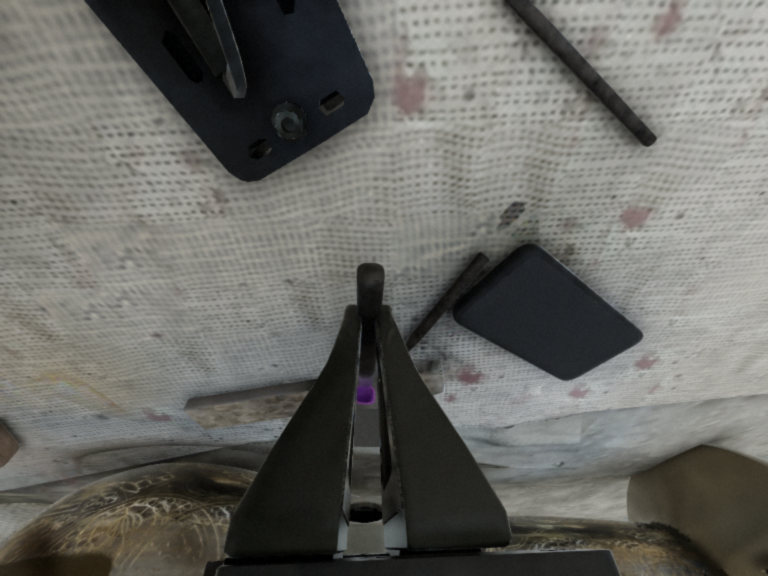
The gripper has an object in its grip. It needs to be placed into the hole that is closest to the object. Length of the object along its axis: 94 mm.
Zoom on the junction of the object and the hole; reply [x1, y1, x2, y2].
[290, 320, 390, 420]
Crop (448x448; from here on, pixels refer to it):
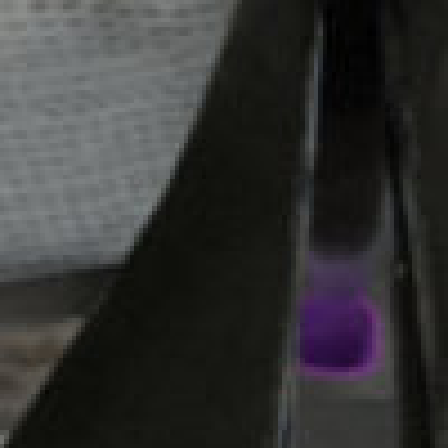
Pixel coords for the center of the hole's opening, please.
[334, 334]
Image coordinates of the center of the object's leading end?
[338, 292]
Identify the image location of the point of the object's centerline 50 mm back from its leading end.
[346, 91]
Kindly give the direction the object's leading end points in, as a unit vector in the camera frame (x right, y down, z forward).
[-0.06, 0.63, 0.77]
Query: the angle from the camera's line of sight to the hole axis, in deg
32°
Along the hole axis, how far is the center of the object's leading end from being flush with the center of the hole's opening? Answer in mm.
5 mm
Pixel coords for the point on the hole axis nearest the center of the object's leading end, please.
[339, 312]
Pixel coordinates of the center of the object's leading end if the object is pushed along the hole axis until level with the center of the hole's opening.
[333, 314]
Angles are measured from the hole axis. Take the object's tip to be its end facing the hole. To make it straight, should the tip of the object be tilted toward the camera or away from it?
The tip should be tilted 13° toward the camera.
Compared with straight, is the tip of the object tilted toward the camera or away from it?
The tip is tilted 13° away from the camera.
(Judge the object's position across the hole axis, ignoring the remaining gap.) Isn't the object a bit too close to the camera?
No
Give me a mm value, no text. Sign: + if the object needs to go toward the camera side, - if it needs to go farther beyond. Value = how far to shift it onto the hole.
3
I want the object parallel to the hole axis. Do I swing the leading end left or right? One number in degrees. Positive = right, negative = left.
-4
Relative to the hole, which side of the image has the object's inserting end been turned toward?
Right
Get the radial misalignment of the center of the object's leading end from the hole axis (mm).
3 mm
